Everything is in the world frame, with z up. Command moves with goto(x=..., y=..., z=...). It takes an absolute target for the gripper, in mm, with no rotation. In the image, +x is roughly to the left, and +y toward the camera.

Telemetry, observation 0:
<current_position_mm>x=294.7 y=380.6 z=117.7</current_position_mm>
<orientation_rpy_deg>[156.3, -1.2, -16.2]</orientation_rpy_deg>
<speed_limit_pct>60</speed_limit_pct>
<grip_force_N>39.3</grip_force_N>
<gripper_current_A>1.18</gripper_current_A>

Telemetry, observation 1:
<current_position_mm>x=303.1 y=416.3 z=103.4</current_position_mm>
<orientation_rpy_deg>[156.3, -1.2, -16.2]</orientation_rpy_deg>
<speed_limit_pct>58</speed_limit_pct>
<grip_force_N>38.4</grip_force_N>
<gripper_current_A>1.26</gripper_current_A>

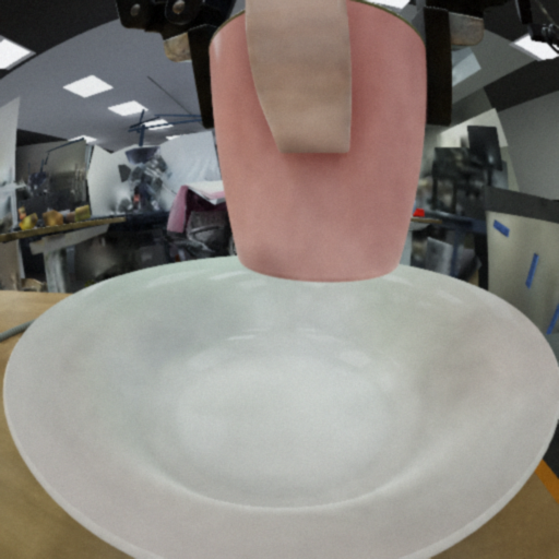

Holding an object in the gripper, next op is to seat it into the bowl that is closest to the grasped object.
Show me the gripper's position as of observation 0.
x=294.7 y=380.6 z=117.7
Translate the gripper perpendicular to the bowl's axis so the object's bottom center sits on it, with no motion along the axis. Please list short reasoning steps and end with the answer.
Now at x=303.1 y=416.3 z=103.4
Move by x=11.3 y=0.7 z=0.0
x: 303.1 + 11.3 = 314.4
y: 416.3 + 0.7 = 417.0
z: 103.4 + 0.0 = 103.4
So: goto(x=314.4, y=417.0, z=103.4)
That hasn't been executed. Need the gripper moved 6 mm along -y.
goto(x=303.1, y=410.3, z=103.4)
